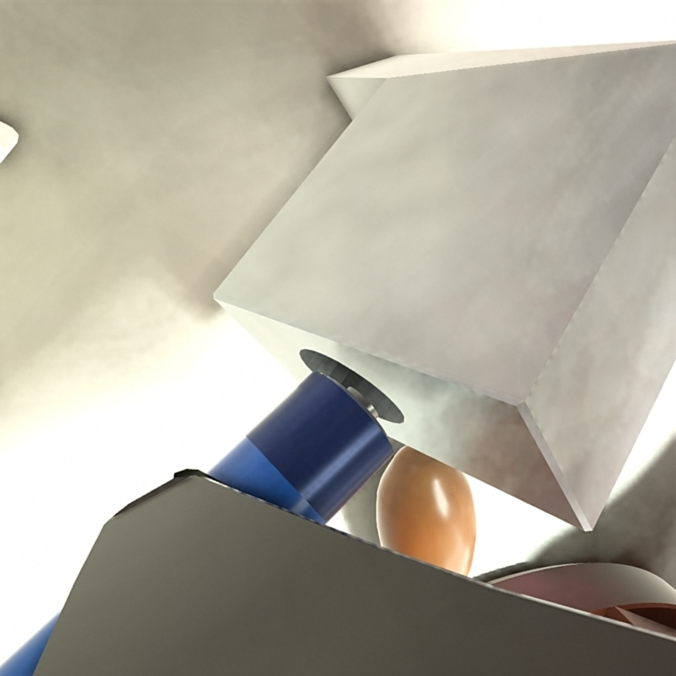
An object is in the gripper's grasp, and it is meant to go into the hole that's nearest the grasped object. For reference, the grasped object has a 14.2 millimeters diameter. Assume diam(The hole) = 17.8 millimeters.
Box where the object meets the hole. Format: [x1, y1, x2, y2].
[180, 270, 550, 640]
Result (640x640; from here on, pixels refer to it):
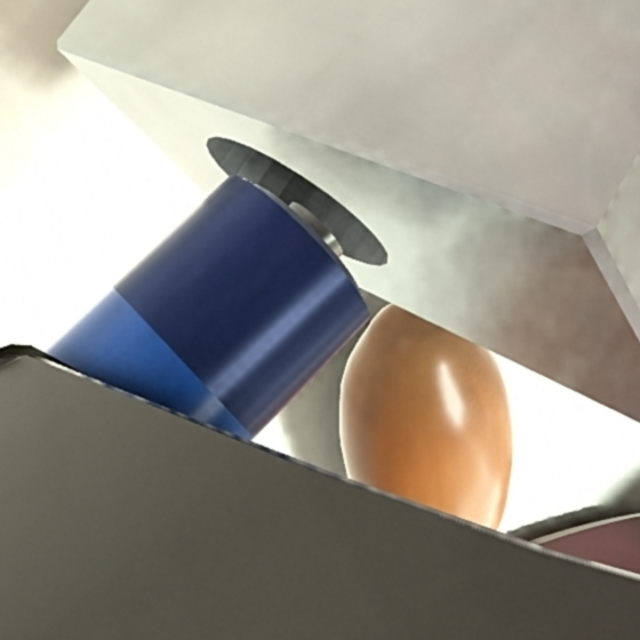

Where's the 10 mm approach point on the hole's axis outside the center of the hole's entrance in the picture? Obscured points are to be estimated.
[226, 305]

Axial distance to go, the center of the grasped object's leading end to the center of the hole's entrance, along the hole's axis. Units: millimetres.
2.7 mm

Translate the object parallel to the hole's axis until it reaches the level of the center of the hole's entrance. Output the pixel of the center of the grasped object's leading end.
[336, 198]

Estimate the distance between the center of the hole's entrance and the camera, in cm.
8.0 cm

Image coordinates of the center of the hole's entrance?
[295, 202]

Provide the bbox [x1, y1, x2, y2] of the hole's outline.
[206, 136, 387, 265]

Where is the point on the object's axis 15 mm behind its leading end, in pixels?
[163, 379]

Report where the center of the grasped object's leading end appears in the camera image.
[317, 228]

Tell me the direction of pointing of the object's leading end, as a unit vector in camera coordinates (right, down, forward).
[0.71, -0.66, 0.24]

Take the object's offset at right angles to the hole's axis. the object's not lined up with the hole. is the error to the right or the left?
to the right

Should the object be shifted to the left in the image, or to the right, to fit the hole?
It should be shifted to the left.

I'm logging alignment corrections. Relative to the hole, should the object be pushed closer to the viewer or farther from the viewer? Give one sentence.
It should be pushed farther from the viewer.

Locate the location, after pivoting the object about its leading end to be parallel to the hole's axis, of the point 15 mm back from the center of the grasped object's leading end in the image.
[197, 408]
